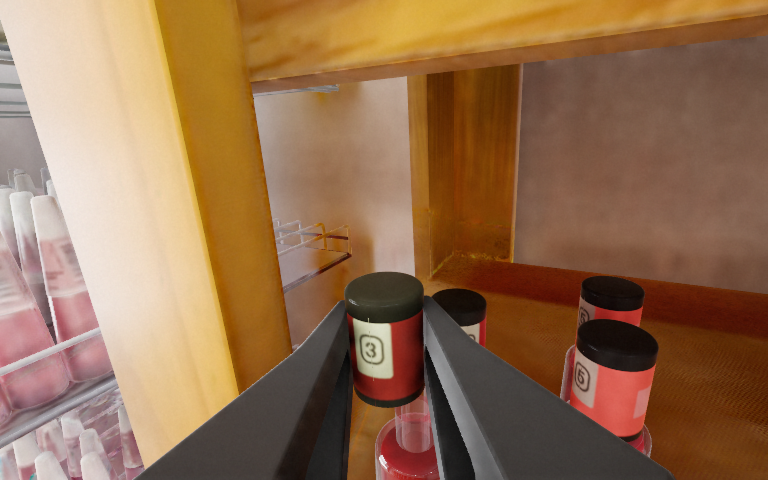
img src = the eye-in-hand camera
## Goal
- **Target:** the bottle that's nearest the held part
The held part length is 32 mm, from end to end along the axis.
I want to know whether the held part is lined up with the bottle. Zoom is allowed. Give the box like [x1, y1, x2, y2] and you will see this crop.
[310, 230, 550, 470]
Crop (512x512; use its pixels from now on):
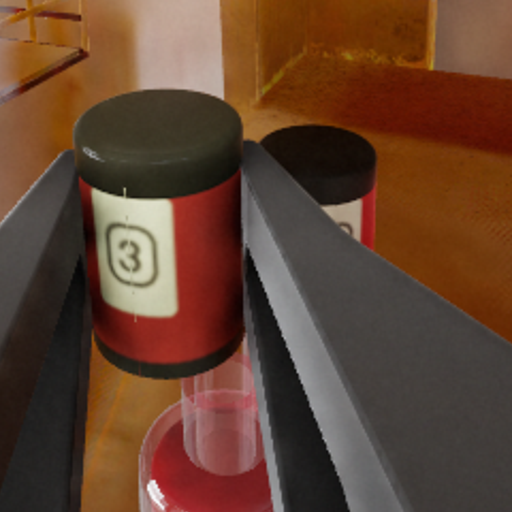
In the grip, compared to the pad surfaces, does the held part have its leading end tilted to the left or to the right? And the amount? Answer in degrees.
0°
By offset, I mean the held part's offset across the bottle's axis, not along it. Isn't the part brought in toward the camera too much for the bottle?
Yes
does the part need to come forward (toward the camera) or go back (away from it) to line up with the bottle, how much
back, 4.1 mm
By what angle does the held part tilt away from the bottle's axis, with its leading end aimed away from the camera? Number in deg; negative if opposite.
0
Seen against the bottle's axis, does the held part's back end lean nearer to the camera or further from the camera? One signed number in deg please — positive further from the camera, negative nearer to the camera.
0
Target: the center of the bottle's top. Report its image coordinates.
[223, 380]
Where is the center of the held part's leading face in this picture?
[169, 323]
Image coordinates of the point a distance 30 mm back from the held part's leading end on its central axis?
[157, 131]
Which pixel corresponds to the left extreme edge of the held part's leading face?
[93, 326]
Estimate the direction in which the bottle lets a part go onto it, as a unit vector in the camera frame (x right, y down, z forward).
[0.05, 0.95, 0.31]
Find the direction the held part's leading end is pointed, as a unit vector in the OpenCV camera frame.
[0.05, 0.95, 0.31]
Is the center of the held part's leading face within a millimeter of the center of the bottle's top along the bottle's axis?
no
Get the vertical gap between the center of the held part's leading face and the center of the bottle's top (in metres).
0.0138 m
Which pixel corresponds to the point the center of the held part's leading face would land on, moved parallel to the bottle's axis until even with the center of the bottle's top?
[174, 402]
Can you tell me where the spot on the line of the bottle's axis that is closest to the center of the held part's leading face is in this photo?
[220, 303]
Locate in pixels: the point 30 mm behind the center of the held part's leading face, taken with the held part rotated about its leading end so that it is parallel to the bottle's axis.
[157, 131]
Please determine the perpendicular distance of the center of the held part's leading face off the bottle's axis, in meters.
0.0086 m
